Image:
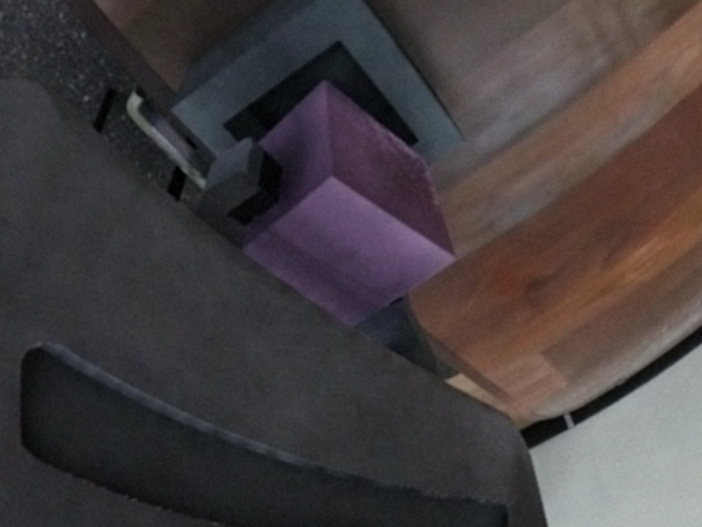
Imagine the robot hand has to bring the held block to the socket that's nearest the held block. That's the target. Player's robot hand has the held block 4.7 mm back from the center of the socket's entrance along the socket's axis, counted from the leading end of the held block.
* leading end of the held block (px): (327, 164)
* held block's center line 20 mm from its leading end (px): (330, 202)
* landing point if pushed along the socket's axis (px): (326, 157)
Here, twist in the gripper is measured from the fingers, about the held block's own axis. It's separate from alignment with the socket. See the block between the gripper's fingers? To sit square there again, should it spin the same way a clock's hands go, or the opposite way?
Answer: It should spin the same way as a clock's hands, by 8°.
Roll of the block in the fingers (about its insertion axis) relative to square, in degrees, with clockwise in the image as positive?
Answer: -8°
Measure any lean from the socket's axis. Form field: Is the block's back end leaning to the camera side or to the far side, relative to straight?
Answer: The back end leans 3° to the far side.
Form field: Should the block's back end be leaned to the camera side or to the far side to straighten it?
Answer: The back end should be leaned 3° to the camera side.
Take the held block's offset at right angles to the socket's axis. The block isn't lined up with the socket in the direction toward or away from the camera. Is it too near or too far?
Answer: Too far
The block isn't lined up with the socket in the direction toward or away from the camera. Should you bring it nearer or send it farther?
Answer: Nearer
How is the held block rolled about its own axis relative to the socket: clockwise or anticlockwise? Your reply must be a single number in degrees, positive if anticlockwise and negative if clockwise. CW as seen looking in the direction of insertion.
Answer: +11
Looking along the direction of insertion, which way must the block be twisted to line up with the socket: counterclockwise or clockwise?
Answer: clockwise
